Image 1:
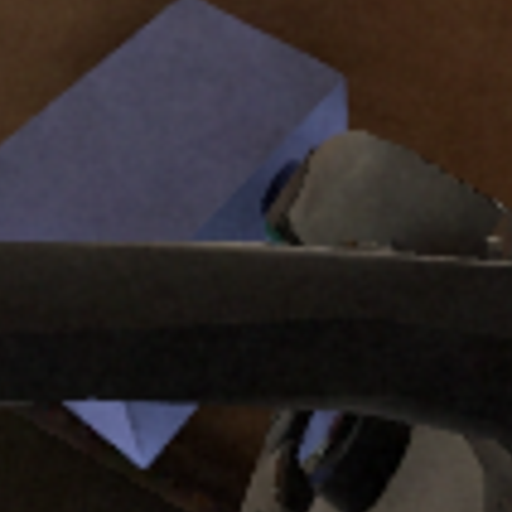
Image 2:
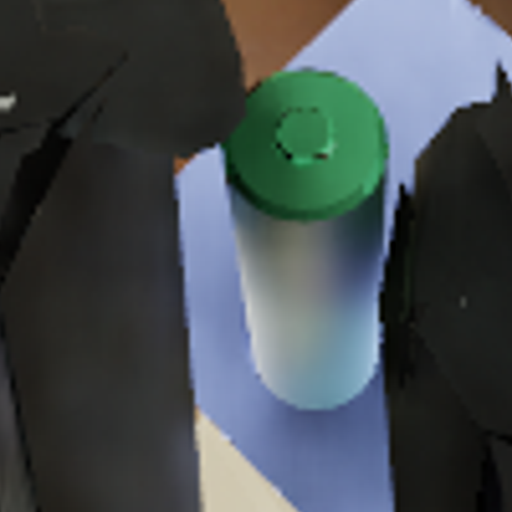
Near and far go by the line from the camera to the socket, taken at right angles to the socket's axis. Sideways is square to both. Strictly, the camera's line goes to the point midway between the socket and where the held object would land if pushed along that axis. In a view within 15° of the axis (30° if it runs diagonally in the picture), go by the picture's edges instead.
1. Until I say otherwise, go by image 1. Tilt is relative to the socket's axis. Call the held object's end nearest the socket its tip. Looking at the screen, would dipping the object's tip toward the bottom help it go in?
Yes
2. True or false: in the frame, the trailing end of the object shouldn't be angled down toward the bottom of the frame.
True
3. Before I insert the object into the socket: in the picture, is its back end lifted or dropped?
Dropped
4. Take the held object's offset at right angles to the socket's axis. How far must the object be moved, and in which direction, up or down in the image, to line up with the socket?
3 mm up
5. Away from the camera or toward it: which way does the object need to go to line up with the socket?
away
